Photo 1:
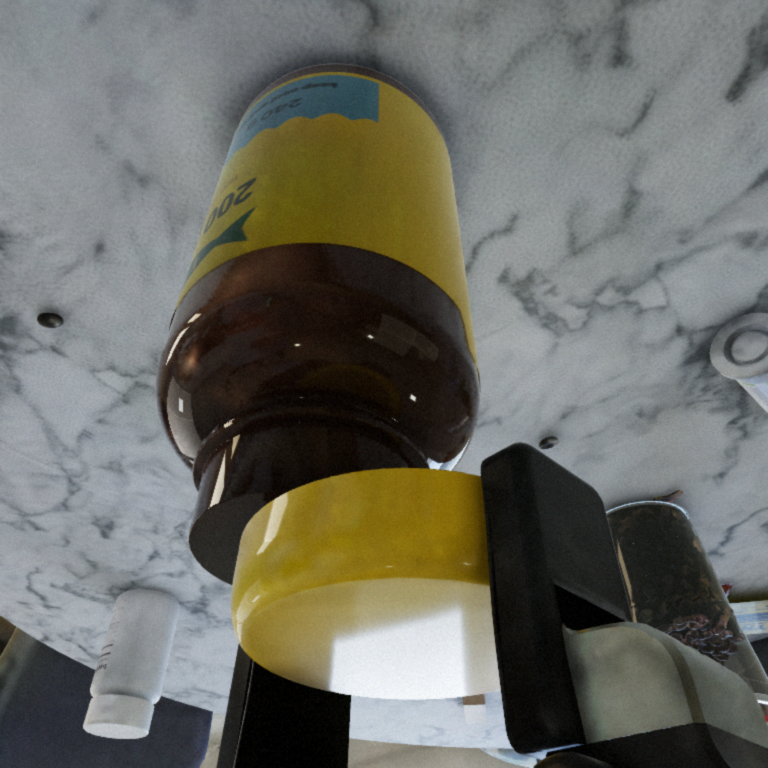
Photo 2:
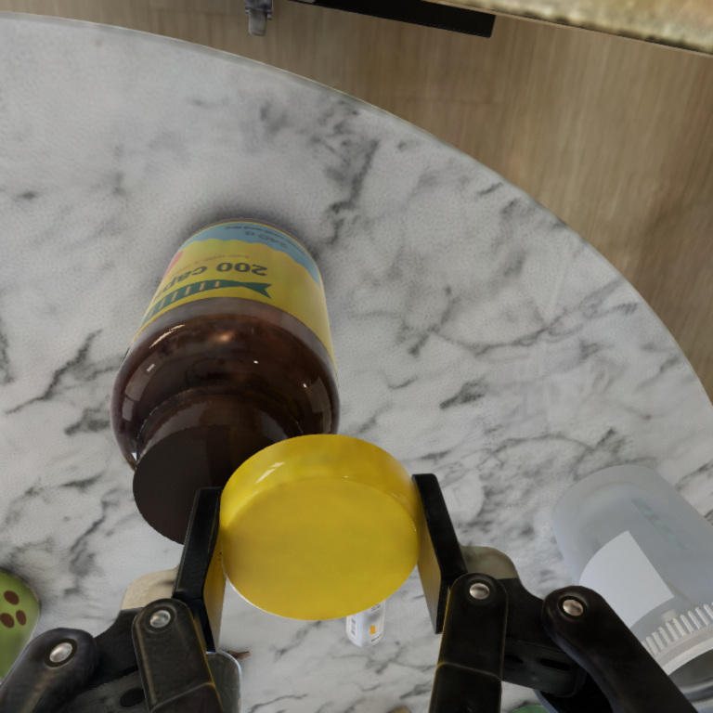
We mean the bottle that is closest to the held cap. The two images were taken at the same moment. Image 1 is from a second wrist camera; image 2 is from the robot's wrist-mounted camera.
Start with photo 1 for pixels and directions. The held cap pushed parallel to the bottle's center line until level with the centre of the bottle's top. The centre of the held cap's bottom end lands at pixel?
(405, 498)
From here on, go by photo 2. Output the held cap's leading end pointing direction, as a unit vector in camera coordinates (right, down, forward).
[-0.10, -0.47, 0.88]
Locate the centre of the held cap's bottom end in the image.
(319, 514)
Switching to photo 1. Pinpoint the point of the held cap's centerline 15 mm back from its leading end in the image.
(407, 650)
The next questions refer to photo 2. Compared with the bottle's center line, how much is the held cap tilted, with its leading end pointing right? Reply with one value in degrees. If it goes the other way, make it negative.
1
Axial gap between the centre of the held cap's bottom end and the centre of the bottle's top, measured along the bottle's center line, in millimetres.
12.5 mm
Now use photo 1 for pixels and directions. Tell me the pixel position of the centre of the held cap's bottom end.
(406, 560)
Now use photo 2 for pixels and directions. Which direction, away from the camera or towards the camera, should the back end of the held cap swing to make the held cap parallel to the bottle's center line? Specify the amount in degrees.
0°
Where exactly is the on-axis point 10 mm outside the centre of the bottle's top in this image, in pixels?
(214, 516)
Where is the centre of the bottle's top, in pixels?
(218, 492)
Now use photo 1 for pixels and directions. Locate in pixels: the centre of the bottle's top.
(307, 553)
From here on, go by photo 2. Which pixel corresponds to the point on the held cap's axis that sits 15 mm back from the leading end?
(321, 555)
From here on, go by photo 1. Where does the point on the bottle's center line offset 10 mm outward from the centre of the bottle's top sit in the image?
(303, 599)
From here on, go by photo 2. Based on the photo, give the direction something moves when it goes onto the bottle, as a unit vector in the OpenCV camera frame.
[-0.11, -0.48, 0.87]
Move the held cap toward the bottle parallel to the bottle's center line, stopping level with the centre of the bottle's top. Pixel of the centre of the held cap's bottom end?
(317, 485)
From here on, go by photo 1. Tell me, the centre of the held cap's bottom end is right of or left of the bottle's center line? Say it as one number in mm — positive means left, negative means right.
-18.7
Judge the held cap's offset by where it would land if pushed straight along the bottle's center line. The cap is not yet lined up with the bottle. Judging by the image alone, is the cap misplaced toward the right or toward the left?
Toward the right
